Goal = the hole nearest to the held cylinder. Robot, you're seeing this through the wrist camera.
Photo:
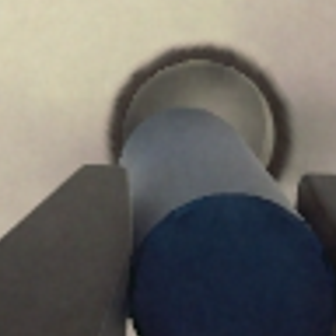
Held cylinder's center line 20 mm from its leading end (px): (200, 212)
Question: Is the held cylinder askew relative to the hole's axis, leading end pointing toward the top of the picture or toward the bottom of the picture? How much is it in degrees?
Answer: 0.3 degrees up
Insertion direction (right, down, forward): [0.02, -0.03, 1.00]
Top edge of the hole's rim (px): (199, 59)
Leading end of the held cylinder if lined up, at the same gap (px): (201, 141)
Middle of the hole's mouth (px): (199, 136)
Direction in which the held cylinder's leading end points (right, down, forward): [0.03, -0.04, 1.00]
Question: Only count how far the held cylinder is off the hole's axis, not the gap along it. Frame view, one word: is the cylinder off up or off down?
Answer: down
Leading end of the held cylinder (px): (185, 174)
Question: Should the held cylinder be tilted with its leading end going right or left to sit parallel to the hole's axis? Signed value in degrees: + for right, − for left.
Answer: -0.2
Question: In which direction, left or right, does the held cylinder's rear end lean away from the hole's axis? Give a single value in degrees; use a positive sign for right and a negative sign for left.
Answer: -0.2
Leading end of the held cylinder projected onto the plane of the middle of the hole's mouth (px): (183, 169)
